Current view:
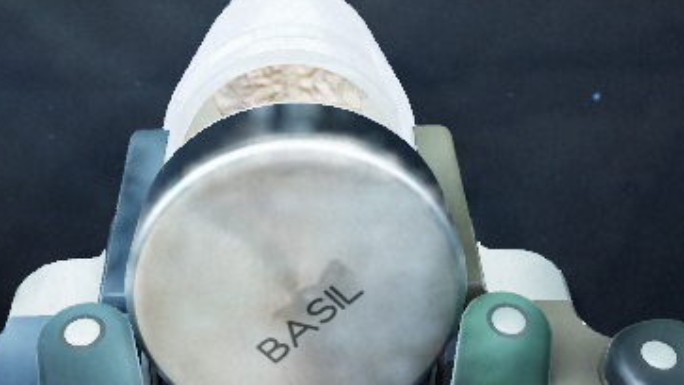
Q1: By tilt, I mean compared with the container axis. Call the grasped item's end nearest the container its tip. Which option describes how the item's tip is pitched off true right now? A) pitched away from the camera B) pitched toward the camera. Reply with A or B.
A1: B
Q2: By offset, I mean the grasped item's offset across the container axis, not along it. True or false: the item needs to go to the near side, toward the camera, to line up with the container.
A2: True
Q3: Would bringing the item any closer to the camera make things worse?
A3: No
